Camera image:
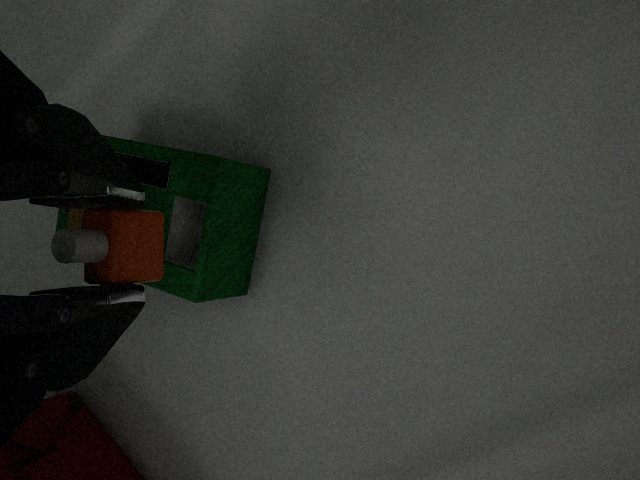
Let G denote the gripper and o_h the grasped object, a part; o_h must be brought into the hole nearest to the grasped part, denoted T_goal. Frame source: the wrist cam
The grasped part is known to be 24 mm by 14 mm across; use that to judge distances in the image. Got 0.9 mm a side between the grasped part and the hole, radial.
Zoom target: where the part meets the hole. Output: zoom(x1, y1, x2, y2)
zoom(60, 100, 300, 340)
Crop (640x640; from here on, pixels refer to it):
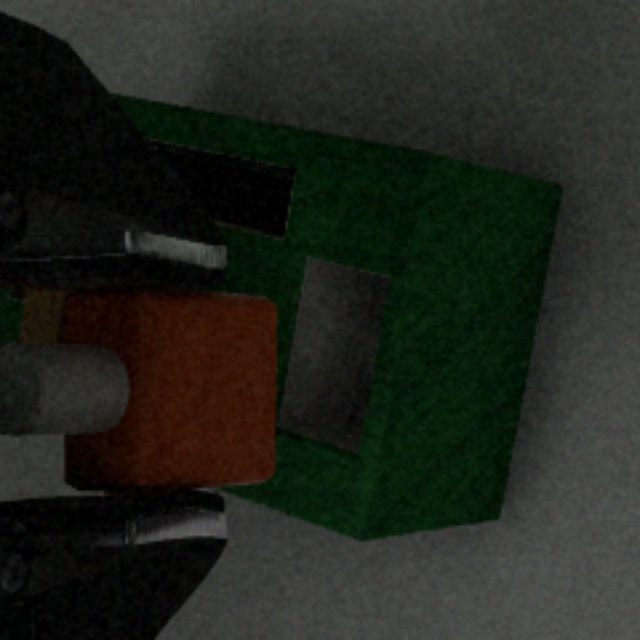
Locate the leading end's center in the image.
(243, 389)
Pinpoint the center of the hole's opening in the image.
(329, 353)
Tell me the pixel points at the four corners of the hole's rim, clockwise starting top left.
(302, 254), (388, 274), (356, 455), (272, 428)
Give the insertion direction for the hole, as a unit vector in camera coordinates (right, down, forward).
[0.45, 0.01, 0.89]
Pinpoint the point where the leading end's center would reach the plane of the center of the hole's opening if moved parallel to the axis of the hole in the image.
(346, 388)
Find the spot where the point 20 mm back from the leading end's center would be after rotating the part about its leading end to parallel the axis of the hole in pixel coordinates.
(115, 389)
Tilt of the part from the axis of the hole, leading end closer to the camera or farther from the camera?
farther
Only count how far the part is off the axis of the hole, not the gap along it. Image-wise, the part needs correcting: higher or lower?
Higher
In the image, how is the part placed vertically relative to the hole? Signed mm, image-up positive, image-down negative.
-5.1 mm
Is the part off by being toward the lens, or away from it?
Toward the lens, 3.3 mm.
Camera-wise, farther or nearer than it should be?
Nearer
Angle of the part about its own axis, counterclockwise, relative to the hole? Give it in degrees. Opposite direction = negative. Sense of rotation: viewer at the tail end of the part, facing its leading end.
12.2
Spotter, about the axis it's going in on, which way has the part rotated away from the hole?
Counterclockwise
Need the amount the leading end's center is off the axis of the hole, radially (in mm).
6.0
